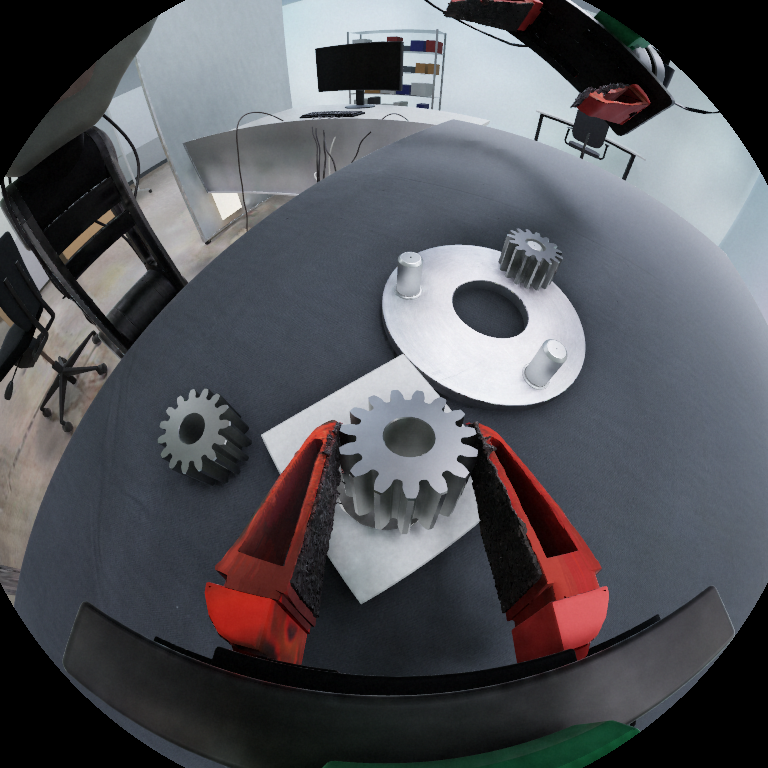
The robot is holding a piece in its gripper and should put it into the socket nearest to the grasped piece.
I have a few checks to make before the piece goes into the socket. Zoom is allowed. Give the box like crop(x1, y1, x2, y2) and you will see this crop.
crop(270, 400, 500, 630)
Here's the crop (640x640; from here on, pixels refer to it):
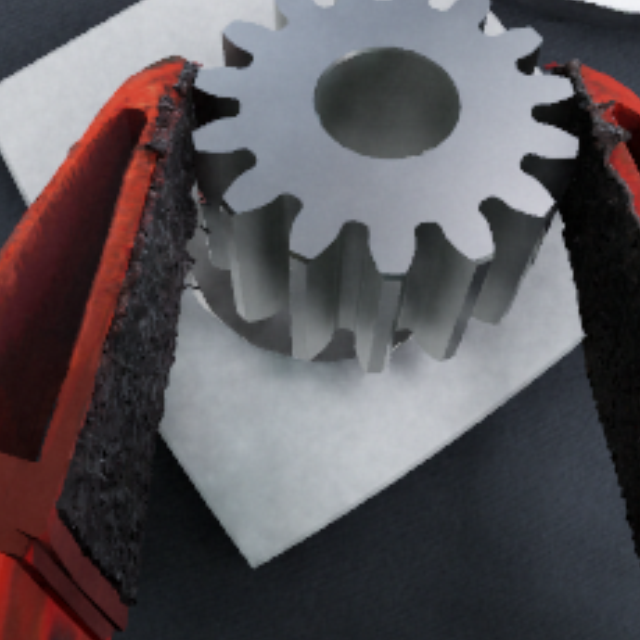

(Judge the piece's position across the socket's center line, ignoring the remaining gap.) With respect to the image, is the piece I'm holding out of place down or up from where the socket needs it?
down

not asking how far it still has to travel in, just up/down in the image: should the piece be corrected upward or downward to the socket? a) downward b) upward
b

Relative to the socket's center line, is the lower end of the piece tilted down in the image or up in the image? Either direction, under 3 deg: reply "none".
Down

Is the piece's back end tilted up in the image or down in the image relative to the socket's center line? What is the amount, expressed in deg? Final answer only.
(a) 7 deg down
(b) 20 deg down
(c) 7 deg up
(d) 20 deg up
d

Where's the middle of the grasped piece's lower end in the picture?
x=372, y=223

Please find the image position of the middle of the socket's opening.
x=327, y=201

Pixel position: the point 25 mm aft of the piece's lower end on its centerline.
x=387, y=101

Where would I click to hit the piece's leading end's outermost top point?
x=365, y=99

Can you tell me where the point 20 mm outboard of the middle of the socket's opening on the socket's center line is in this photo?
x=330, y=164

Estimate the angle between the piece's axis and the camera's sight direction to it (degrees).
32 deg

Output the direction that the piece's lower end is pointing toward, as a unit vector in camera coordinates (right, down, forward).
[-0.01, 0.76, 0.65]

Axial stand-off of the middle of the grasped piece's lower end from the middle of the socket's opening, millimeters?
Unclear when looking along the axis: roughly 0 to 10 mm. A side view would settle it.

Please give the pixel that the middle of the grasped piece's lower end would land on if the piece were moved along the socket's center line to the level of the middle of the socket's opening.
x=368, y=233

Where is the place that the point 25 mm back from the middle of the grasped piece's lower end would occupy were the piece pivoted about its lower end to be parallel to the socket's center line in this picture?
x=388, y=175

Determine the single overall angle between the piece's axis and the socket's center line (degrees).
20 deg
